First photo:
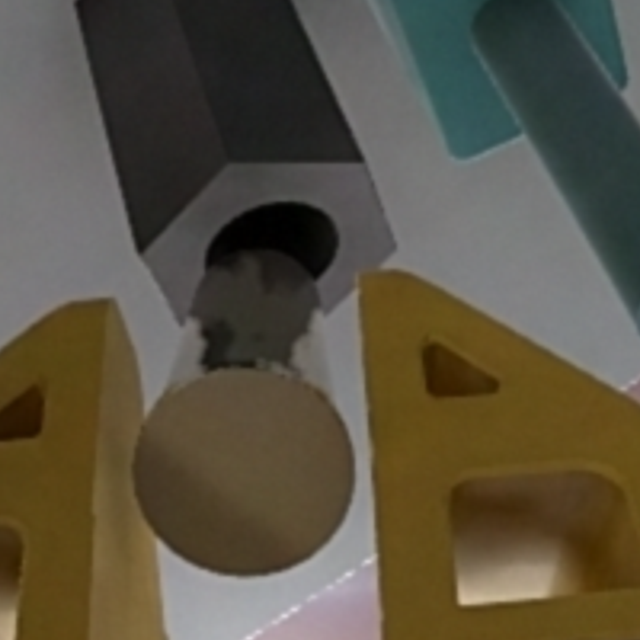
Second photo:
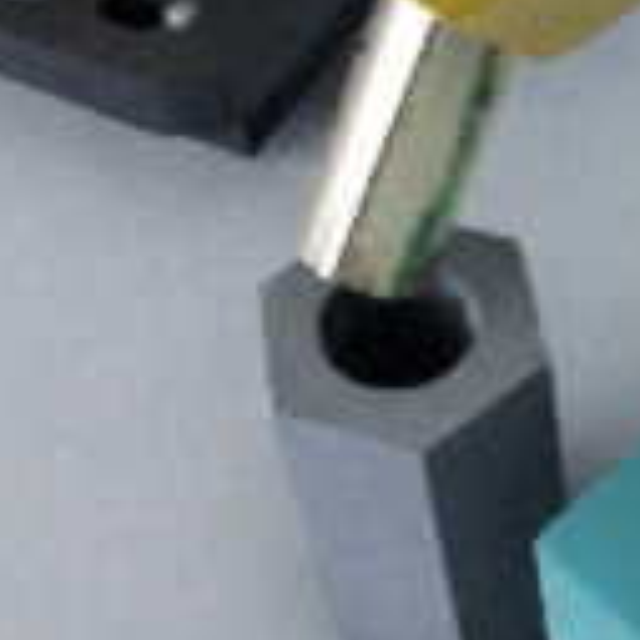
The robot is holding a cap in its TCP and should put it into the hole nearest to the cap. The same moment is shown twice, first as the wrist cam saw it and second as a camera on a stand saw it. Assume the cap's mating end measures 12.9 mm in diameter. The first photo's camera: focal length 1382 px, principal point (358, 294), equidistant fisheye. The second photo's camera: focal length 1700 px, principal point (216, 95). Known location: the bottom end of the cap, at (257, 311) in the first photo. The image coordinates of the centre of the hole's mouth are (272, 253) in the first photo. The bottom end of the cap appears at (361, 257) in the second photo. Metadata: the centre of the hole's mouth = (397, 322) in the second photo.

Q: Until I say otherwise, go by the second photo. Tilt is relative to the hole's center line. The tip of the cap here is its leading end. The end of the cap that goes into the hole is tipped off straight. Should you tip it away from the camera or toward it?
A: away

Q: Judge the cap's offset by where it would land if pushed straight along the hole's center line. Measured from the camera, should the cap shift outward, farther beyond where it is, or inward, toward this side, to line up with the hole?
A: Inward

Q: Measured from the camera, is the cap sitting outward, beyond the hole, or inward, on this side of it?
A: Outward

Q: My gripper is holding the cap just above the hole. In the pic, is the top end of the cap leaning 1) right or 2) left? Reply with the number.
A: 1
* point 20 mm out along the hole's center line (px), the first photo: (327, 406)
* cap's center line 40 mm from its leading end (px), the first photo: (245, 451)
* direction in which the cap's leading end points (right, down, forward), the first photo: [-0.05, -0.23, 0.97]
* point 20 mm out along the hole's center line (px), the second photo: (364, 167)
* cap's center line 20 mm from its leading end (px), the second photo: (444, 47)
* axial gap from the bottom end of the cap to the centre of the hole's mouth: 6.1 mm
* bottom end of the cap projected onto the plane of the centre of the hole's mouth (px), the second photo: (371, 302)
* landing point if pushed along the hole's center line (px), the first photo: (242, 267)
